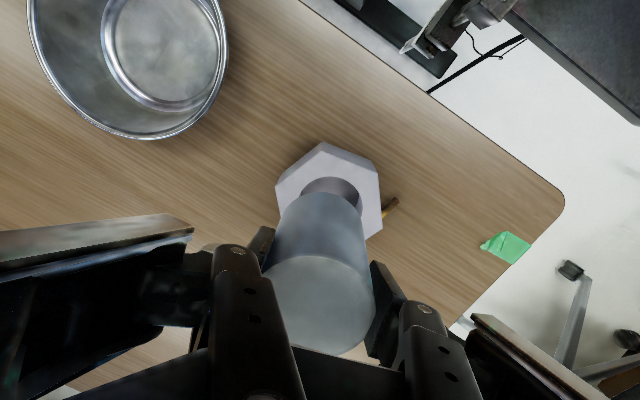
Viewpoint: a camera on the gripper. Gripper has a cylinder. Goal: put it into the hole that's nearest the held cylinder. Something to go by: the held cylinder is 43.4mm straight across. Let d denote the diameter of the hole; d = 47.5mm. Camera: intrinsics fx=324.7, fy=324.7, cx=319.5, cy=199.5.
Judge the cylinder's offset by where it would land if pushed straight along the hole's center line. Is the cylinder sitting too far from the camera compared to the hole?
No
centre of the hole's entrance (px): (329, 208)
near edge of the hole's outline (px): (330, 176)
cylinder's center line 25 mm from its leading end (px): (318, 255)
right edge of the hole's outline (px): (362, 209)
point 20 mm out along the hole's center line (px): (329, 219)
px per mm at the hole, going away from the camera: 1.3
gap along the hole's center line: 64.8 mm
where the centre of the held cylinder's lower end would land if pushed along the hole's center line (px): (323, 192)
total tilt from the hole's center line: 2 deg
